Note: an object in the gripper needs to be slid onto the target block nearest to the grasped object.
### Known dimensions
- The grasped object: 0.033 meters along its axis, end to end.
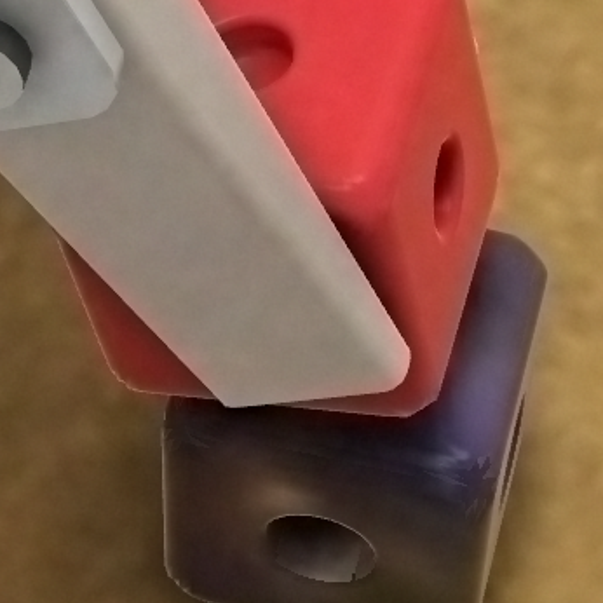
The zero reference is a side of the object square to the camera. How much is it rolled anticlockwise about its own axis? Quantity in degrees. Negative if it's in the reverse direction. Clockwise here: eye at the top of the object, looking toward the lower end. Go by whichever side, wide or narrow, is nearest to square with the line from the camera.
-28
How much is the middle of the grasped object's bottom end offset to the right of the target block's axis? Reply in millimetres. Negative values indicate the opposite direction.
-5
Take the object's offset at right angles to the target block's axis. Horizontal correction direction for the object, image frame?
right
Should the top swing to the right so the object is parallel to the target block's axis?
Yes
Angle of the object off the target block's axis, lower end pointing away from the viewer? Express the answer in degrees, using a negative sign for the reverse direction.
-1
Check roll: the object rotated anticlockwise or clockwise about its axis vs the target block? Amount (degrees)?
1° clockwise
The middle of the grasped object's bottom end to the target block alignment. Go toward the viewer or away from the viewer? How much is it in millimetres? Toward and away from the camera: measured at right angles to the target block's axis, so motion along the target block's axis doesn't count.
0 mm
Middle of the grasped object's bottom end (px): (314, 283)
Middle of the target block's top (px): (361, 323)
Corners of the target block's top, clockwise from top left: (244, 170), (549, 233), (487, 486), (162, 418)
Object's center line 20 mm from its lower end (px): (274, 150)
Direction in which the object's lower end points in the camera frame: [0.13, 0.59, 0.80]
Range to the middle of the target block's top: 29.9 cm
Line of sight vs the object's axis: 41°
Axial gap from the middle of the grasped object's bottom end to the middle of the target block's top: 6 mm
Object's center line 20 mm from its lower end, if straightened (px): (319, 154)
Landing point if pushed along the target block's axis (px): (312, 321)
